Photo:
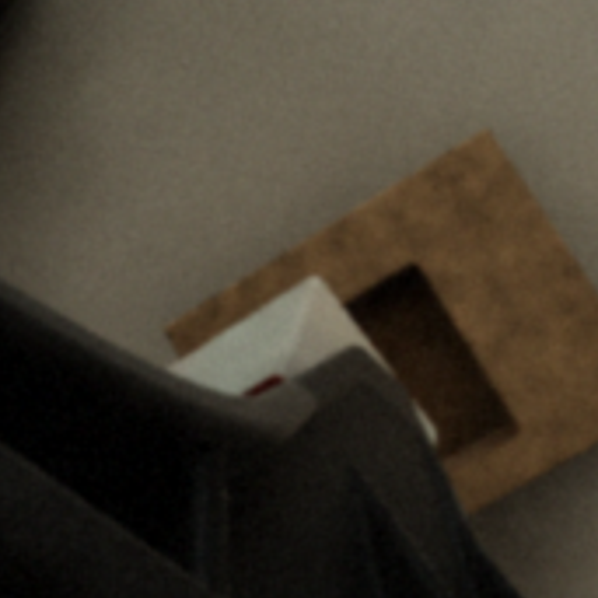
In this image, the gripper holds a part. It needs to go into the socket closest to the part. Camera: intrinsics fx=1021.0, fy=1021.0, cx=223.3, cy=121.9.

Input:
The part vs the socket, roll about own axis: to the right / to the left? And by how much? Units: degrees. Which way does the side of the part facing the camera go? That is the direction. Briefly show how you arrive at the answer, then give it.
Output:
Across its leading end, its midline runs from [237, 323] to [356, 479]
Matched to the socket, that would run from [240, 321] to [353, 481]
So it's rolled about 2° to the left
Answer: left, 2°
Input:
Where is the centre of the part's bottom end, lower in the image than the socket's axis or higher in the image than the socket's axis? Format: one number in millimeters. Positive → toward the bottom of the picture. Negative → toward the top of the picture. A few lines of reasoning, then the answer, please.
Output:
Leading end at [297, 401], socket at [384, 392]
Gap along the axis ≈ 37.5 mm
Pushed straight in, it lands at [334, 372]
Its miss has a component of 18.4 px toward the top of the picture
Scale that way ≈ 5.61 px/mm
Offset = 18.4 / 5.61 = 3.3 mm
Answer: -3.3
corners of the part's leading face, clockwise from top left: [162, 371], [317, 271], [439, 434], [278, 522]
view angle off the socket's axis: 10°
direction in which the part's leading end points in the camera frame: [0.23, -0.23, 0.94]
